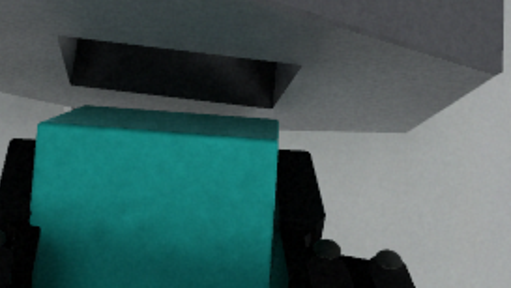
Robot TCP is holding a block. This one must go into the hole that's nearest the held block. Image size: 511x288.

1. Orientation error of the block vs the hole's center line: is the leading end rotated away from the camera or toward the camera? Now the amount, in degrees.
toward, 15 degrees
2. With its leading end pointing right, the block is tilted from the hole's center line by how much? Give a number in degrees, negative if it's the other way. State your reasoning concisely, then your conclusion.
Leading end at [170, 120]
20 mm back along its center line: [161, 231]
If it were straight, that would be at [156, 232]
The difference has a component of 5.5 px right
At about 5.61 px/mm, that's 5.5 / 5.61 = 1.0 mm
Its back end leans asin(1.0 / 20) = 3° that way, so its leading end points left
Answer: -3
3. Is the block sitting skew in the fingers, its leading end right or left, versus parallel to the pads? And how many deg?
0 degrees
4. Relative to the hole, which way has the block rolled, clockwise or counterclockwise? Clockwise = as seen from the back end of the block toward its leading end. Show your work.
Across its leading end, its midline runs from [61, 112] to [279, 128]
Matched to the hole, that would run from [59, 113] to [278, 127]
So it's rolled about 7° counterclockwise
Answer: counterclockwise
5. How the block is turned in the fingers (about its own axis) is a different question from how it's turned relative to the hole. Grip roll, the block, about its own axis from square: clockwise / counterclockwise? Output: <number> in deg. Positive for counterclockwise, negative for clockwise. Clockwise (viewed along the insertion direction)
9
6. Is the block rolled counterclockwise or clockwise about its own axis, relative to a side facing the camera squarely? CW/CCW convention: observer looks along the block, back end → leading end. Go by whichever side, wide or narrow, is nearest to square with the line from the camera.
counterclockwise
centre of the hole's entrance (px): [175, 76]
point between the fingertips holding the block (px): [159, 192]
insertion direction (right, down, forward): [0.10, -0.94, 0.33]
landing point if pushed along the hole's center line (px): [175, 76]
